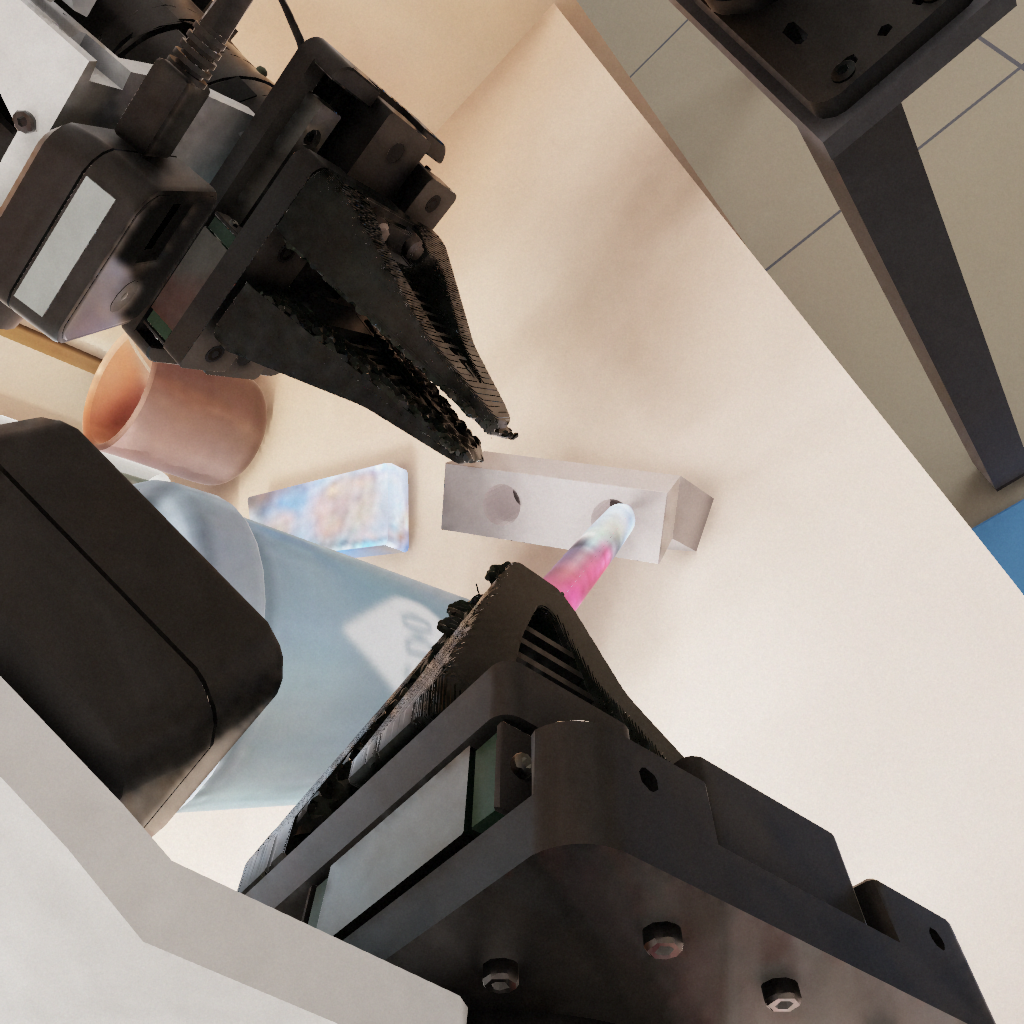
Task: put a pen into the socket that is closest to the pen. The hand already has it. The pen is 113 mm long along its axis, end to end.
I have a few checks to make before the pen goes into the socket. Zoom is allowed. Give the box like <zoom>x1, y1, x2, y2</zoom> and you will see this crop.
<zoom>560, 430, 720, 590</zoom>
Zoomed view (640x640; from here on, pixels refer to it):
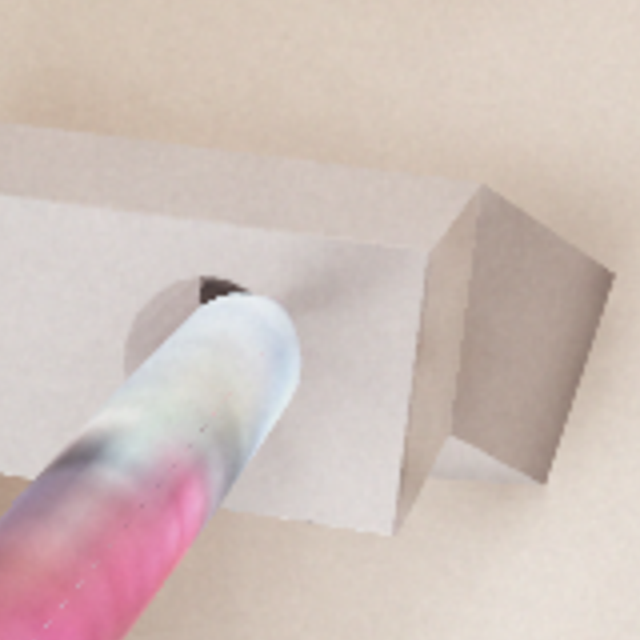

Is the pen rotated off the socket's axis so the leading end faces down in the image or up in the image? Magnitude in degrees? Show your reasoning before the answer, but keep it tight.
Leading end at (270, 321)
50 mm back along its center line: (110, 518)
If it were straight, that would be at (153, 446)
The difference has a component of 75.9 px down in the image
At about 14.0 px/mm, that's 75.9 / 14.0 = 5.4 mm
Its rear end leans asin(5.4 / 50) = 6° that way, so its leading end points up in the image
Answer: 6 degrees up

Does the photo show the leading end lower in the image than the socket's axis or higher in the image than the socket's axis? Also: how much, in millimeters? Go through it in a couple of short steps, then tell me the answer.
Leading end at (270, 321), socket at (204, 364)
Gap along the axis ≈ 4.0 mm
Pushed straight in, it lands at (278, 313)
Its miss has a component of 54.5 px up in the image
Scale that way ≈ 11.41 px/mm
Offset = 54.5 / 11.41 = 4.8 mm
Answer: 4.8 mm higher

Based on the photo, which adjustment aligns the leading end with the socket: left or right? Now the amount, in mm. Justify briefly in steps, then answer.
Leading end at (270, 321), socket at (204, 364)
Gap along the axis ≈ 4.0 mm
Pushed straight in, it lands at (278, 313)
Its miss has a component of 72.0 px right
Scale that way ≈ 11.57 px/mm
Offset = 72.0 / 11.57 = 6.2 mm
Answer: 6.2 mm left

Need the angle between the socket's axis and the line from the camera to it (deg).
15

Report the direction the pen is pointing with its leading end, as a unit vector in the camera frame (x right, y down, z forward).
[0.36, -0.28, 0.89]

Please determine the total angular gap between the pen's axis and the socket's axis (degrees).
7
